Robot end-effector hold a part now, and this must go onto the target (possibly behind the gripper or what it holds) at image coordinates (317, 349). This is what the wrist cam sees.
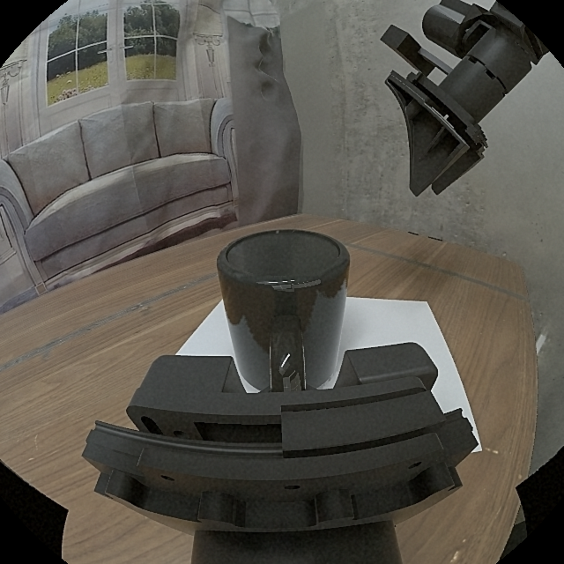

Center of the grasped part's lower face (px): (286, 355)
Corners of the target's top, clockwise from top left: (231, 288), (426, 301), (482, 451), (136, 402)
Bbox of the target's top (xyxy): [136, 288, 482, 451]
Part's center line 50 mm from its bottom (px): (285, 312)
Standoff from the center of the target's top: 5.7 mm
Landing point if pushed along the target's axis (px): (287, 360)

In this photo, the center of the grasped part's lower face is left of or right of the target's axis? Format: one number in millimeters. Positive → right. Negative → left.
-29.2

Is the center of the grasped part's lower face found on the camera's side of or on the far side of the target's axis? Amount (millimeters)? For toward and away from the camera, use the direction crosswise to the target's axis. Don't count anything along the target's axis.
Camera's side, 13.7 mm

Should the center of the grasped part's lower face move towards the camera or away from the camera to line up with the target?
Away

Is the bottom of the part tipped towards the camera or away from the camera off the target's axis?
Away

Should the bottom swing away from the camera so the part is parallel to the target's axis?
No

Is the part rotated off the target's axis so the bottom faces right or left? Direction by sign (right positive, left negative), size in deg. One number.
-1
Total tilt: 4°
